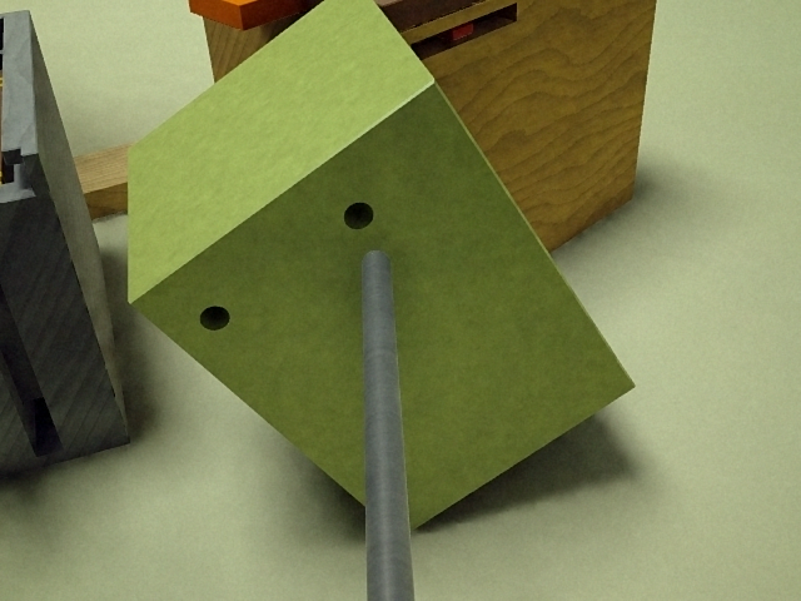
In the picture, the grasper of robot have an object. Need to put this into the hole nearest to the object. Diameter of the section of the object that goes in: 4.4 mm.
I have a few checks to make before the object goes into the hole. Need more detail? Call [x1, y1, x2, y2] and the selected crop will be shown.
[270, 140, 510, 380]
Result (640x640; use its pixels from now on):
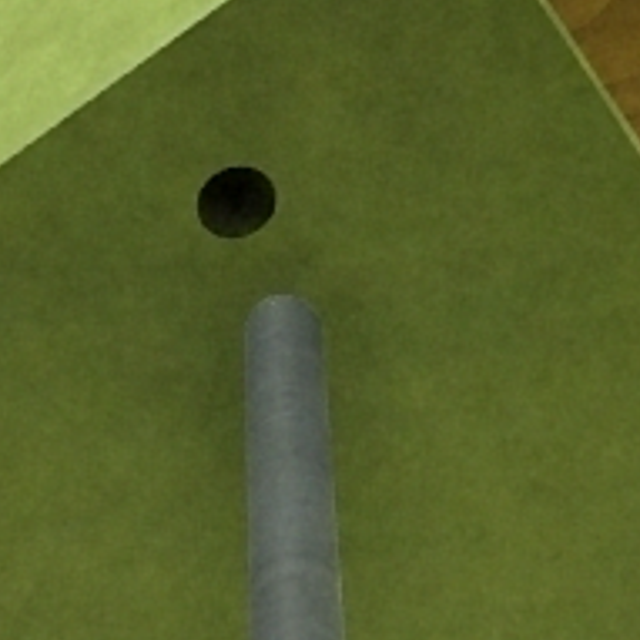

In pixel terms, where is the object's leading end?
[282, 314]

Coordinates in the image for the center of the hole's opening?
[236, 202]

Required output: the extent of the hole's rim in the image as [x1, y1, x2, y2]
[196, 166, 276, 238]

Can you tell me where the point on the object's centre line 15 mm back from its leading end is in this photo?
[289, 455]

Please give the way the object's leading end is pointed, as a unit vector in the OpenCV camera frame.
[-0.05, -0.53, 0.85]

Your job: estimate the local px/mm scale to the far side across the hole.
13.9

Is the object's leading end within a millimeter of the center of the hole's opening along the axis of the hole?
no

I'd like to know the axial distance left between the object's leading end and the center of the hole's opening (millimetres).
12.6

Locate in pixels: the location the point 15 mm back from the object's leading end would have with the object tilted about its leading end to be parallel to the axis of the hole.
[347, 463]

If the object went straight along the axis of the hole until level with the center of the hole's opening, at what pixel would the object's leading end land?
[236, 208]

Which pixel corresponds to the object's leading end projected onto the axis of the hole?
[282, 308]

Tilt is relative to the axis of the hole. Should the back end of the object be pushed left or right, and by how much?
Right, 10°

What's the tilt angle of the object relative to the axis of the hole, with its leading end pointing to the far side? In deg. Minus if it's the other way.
7
